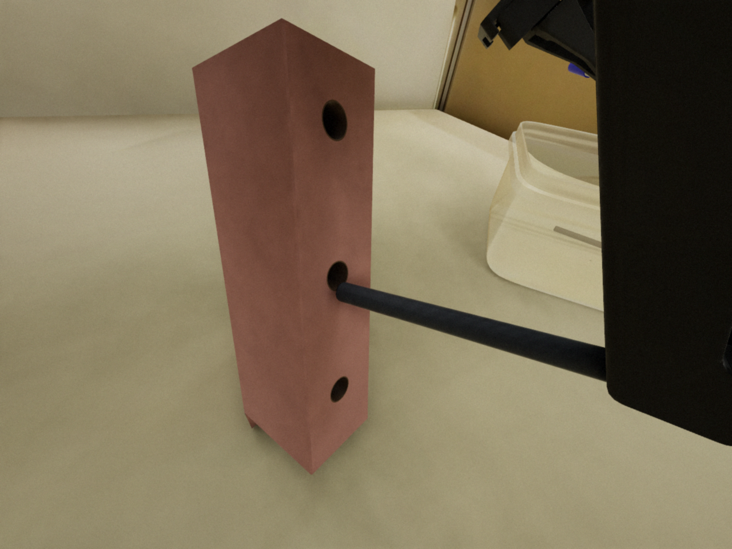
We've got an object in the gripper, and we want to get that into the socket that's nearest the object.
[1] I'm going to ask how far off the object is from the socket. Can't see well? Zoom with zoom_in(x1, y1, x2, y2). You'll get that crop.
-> zoom_in(280, 220, 450, 390)
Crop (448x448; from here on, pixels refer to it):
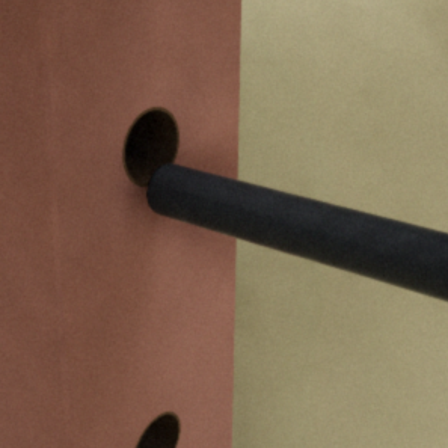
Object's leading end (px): [162, 188]
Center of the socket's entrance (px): [152, 147]
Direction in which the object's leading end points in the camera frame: [-0.83, -0.18, 0.53]
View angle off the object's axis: 54 degrees
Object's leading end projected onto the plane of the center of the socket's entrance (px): [146, 182]
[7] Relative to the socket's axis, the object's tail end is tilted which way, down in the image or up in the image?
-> Up
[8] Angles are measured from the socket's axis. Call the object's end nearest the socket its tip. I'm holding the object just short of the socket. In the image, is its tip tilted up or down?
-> Down
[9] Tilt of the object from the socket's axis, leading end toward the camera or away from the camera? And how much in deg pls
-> Toward, 3 degrees
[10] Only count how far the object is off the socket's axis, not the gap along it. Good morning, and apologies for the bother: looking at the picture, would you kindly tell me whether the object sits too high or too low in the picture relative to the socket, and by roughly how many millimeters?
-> Too low, by 3.8 mm
